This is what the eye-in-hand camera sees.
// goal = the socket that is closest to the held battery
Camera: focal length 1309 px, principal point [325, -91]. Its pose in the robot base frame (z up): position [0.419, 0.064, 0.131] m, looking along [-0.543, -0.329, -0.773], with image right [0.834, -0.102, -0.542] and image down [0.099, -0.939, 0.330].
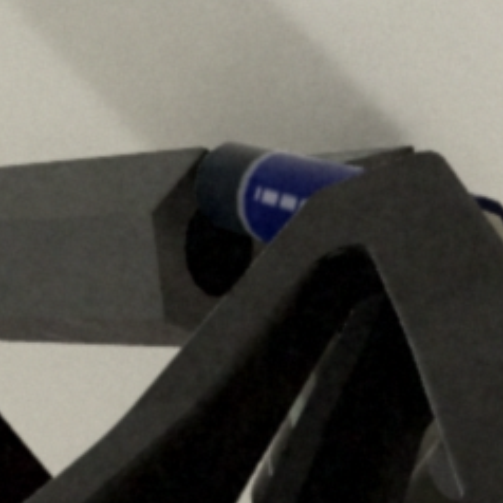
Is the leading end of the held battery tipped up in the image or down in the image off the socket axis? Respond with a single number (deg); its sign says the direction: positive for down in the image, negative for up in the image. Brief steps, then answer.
Leading end at [226, 182]
10 mm back along its center line: [273, 195]
If it were straight, that would be at [289, 177]
The difference has a component of 17.1 px down in the image
At about 8.97 px/mm, that's 17.1 / 8.97 = 1.9 mm
Its tail end leans asin(1.9 / 10) = 11° that way, so its leading end points up in the image
Answer: -11
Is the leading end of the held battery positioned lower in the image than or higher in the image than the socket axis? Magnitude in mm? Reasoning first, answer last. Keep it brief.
Leading end at [226, 182], socket at [219, 247]
Gap along the axis ≈ 3.2 mm
Pushed straight in, it lands at [207, 183]
Its miss has a component of 63.8 px up in the image
Scale that way ≈ 8.51 px/mm
Offset = 63.8 / 8.51 = 7.5 mm
Answer: 7.5 mm higher
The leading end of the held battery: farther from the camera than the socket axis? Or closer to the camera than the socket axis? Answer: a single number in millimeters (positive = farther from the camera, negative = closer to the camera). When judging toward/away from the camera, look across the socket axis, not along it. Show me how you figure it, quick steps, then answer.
Leading end at [226, 182], socket at [219, 247]
Gap along the axis ≈ 3.2 mm
Pushed straight in, it lands at [207, 183]
Its miss has a component of 10.1 px closer to the camera
Scale that way ≈ 5.84 px/mm
Offset = 10.1 / 5.84 = 1.7 mm
Answer: -1.7
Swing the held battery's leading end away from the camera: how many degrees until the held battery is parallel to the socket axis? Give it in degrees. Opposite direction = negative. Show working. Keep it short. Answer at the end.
If it were straight, the held battery would be seen about 46° from end-on
It's seen about 33° from end-on
Its tail end leans 46 - 33 = 13° closer to the camera, so its leading end points farther from the camera
Answer: -13
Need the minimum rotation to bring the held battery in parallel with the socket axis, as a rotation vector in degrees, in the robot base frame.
[-5, 17, 3]
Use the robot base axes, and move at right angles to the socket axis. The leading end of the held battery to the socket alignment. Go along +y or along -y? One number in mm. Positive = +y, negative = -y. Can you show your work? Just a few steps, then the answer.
Move down in the image ≈ 7.5 mm, along [0.26, -0.85, 0.47]
Move farther from the camera ≈ 1.7 mm, along [0.14, -0.45, -0.88]
y: 7.5 × -0.85 + 1.7 × -0.45 = -7.1 mm
Answer: -7.1
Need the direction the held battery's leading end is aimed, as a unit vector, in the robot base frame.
[-0.93, -0.22, -0.30]
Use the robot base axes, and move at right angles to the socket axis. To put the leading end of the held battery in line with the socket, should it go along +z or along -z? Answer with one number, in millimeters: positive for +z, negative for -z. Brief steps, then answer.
Move down in the image ≈ 7.5 mm, along [0.26, -0.85, 0.47]
Move farther from the camera ≈ 1.7 mm, along [0.14, -0.45, -0.88]
z: 7.5 × 0.47 + 1.7 × -0.88 = 2.0 mm
Answer: 2.0
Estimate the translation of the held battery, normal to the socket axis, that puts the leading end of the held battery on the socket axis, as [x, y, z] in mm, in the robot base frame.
[2.2, -7.1, 2.0]
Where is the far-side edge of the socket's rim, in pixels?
[252, 244]
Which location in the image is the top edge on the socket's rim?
[218, 197]
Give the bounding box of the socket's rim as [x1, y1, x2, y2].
[184, 197, 253, 297]
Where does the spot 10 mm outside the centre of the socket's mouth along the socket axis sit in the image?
[281, 245]
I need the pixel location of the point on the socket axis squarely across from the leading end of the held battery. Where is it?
[238, 246]
